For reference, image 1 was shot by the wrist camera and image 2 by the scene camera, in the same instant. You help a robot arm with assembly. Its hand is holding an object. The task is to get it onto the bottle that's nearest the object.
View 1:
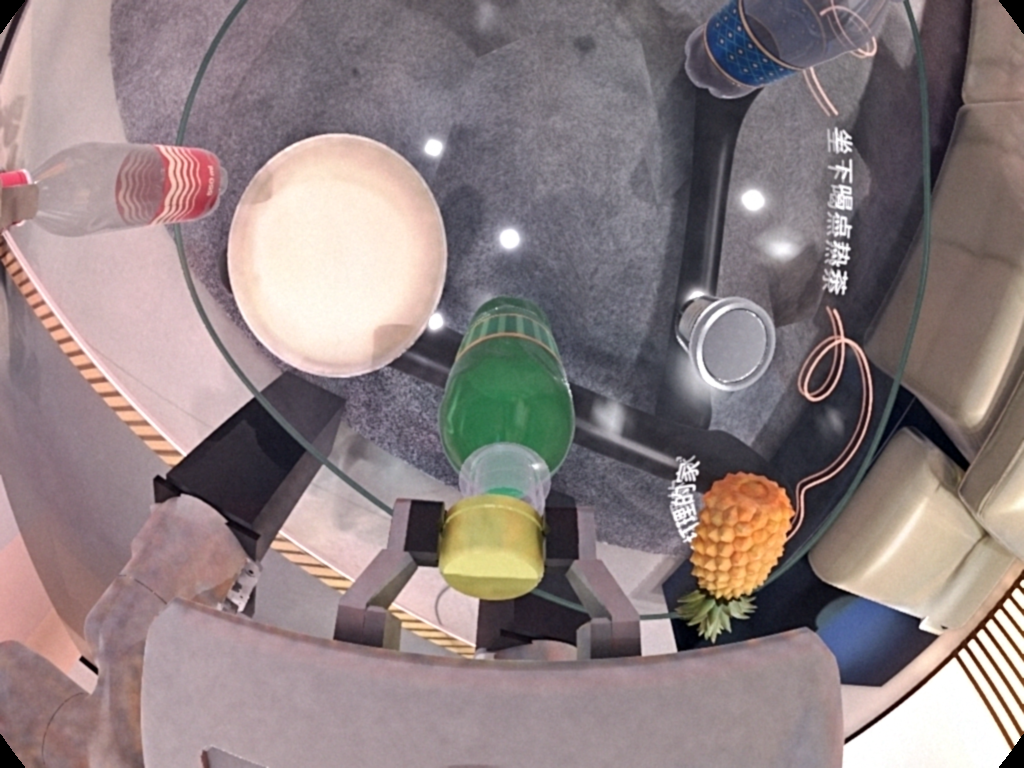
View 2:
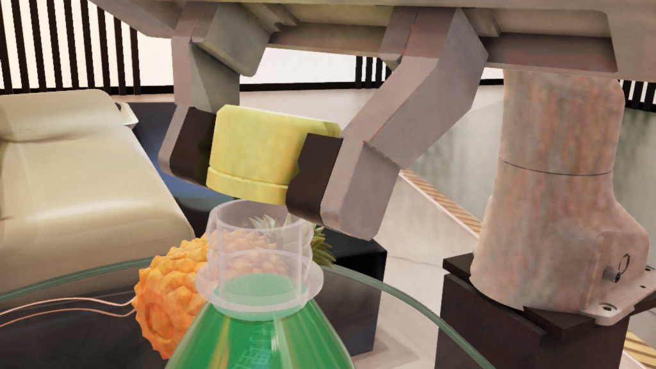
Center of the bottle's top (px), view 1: (503, 513)
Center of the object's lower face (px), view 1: (493, 526)
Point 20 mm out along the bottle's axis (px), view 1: (502, 557)
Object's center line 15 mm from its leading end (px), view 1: (491, 566)
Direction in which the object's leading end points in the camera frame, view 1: [0.02, -0.56, 0.83]
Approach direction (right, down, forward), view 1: [0.00, -0.38, 0.93]
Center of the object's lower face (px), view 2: (270, 192)
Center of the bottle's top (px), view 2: (260, 213)
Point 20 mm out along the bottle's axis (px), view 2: (260, 134)
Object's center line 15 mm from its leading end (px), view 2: (279, 131)
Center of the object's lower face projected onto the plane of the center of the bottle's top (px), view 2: (270, 215)
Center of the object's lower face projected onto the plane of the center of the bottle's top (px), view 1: (494, 514)
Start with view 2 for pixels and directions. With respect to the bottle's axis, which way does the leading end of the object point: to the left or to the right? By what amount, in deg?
Left, 8.3 degrees
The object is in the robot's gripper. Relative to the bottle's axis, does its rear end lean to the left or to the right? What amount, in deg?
Right, 8.3 degrees
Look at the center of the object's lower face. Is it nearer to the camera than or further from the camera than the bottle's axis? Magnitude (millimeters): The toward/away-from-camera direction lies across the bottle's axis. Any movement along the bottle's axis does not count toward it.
Nearer, 2.0 mm
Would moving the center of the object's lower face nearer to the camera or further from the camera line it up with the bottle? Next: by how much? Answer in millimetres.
Further, 2.0 mm
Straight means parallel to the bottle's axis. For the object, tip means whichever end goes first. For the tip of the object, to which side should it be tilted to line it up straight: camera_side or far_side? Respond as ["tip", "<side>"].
["tip", "far_side"]
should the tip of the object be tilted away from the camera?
yes
